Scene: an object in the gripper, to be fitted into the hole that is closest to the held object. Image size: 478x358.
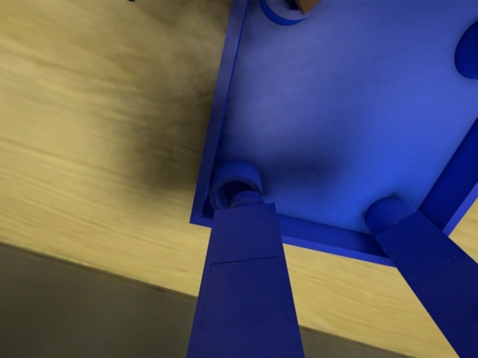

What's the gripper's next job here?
Move the object 7.5 mm left and 2.6 mm towards the camera. Then guide it straight in.
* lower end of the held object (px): (248, 204)
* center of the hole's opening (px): (235, 199)
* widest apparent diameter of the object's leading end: 34 px
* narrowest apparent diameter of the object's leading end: 29 px
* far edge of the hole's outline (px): (235, 216)
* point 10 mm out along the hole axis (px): (235, 208)
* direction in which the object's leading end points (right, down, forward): [0.02, -0.44, 0.90]
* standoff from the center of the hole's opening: 1.5 mm
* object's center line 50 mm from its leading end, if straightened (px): (248, 266)
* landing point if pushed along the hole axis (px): (248, 203)
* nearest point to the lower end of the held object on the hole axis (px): (235, 200)
